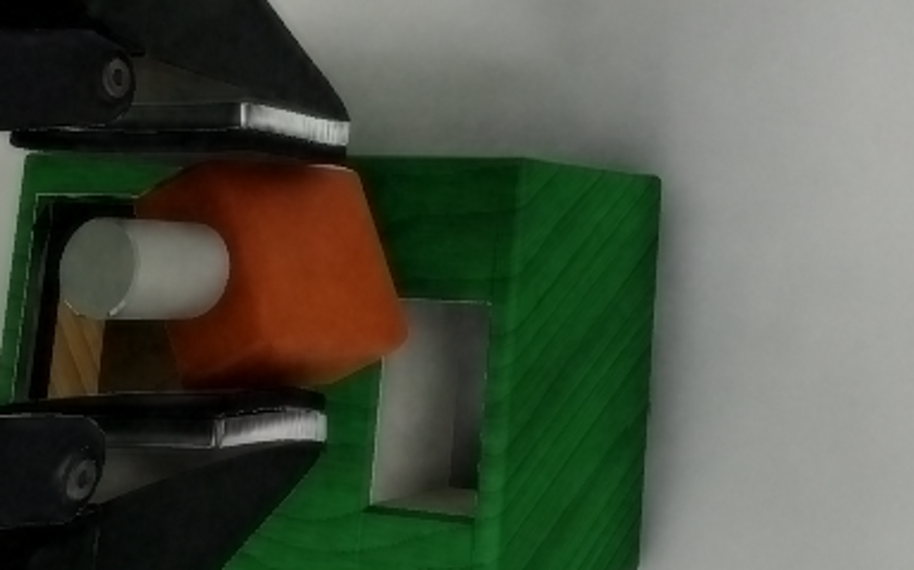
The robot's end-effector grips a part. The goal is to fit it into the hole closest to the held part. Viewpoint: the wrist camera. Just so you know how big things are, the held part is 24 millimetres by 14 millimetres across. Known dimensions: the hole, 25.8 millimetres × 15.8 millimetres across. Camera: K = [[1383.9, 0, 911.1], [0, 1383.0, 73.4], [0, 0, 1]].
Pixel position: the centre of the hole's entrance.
(426, 404)
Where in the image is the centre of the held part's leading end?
(347, 273)
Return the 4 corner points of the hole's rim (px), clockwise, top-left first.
(382, 295), (489, 300), (472, 520), (363, 507)
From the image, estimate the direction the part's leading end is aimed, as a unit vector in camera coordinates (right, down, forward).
[0.30, 0.15, 0.94]
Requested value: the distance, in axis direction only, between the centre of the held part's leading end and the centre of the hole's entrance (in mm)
9.5
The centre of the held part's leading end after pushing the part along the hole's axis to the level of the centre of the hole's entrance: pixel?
(400, 274)
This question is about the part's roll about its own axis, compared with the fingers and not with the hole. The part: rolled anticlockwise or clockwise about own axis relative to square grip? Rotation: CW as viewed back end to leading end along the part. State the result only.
anticlockwise
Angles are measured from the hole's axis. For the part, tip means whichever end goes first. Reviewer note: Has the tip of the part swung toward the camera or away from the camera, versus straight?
The tip has swung 3° away from the camera.
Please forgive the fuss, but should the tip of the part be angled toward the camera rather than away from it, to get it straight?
Yes
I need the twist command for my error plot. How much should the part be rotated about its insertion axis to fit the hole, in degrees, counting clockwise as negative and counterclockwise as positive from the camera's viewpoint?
-27°
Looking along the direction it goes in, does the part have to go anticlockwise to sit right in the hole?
No
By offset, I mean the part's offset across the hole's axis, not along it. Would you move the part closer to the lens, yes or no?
Yes
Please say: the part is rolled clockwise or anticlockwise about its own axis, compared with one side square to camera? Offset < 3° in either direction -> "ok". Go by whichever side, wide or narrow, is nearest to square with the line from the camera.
anticlockwise
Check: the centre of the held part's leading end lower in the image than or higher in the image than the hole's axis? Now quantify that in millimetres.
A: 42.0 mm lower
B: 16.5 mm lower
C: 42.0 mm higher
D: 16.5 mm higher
D
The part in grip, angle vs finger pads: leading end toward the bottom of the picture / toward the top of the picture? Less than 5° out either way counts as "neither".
neither
